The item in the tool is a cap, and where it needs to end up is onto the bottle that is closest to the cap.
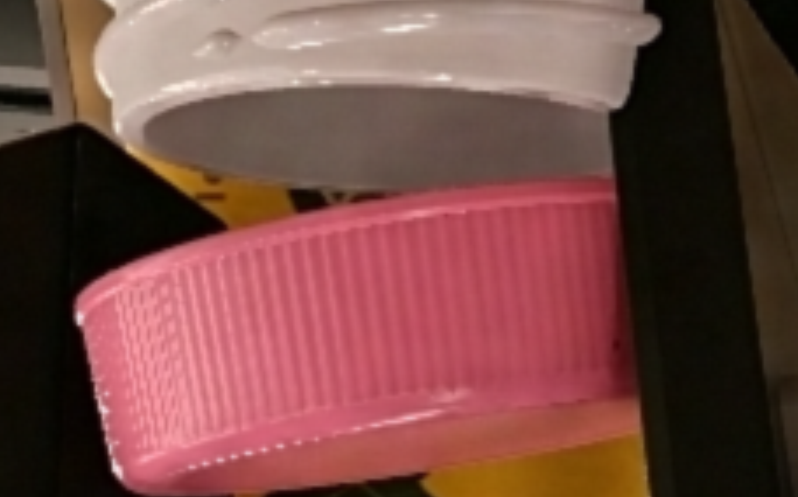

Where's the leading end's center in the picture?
[398, 261]
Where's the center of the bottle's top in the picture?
[392, 145]
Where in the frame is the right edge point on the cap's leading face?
[721, 212]
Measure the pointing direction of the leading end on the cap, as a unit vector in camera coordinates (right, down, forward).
[-0.14, -0.97, 0.22]
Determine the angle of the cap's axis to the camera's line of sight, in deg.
80°
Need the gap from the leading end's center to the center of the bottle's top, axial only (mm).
6.5 mm
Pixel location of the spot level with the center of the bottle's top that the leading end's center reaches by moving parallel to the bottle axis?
[401, 160]
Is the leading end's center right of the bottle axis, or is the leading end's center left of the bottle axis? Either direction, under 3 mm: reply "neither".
neither
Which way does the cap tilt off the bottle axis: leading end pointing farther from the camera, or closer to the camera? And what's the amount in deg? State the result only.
farther, 1°
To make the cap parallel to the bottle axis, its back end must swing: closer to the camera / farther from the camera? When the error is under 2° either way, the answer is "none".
none
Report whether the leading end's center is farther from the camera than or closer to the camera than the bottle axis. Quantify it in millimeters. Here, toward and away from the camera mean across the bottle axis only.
farther, 4.7 mm
